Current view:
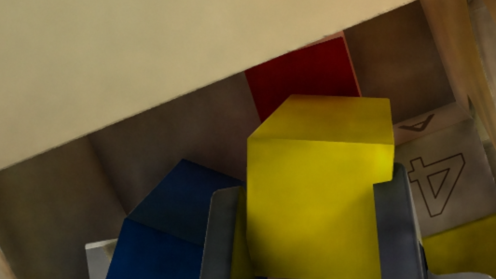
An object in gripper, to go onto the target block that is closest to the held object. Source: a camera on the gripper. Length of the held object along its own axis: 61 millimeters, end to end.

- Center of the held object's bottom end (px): (337, 148)
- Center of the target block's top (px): (322, 149)
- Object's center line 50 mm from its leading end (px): (321, 204)
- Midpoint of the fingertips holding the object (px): (316, 206)
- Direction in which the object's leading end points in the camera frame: [0.13, -0.26, 0.96]
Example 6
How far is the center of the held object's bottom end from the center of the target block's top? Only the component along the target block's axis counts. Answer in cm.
Can't tell exactly when looking along the axis: about 0 to 0.6 cm. A look from the side would settle it.
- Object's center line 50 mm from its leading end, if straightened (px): (334, 205)
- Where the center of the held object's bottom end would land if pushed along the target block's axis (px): (337, 147)
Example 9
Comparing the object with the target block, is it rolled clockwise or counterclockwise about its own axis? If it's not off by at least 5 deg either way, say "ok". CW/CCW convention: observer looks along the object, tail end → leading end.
Clockwise
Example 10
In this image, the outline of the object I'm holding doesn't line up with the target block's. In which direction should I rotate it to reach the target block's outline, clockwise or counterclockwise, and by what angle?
Counterclockwise, 19.0°.
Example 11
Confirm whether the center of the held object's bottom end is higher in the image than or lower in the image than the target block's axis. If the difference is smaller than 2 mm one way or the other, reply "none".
none
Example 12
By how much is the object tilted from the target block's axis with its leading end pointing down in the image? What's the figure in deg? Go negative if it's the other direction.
0.1
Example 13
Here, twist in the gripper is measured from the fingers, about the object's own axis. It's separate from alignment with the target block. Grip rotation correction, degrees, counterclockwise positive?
+13.5°
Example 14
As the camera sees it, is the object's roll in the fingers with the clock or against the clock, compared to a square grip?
with the clock
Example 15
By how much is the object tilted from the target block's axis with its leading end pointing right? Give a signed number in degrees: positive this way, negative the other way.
3.0
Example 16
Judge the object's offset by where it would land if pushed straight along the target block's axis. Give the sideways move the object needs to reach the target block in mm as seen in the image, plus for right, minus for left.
-4 mm
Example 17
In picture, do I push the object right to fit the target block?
No
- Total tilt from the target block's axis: 3.0 deg
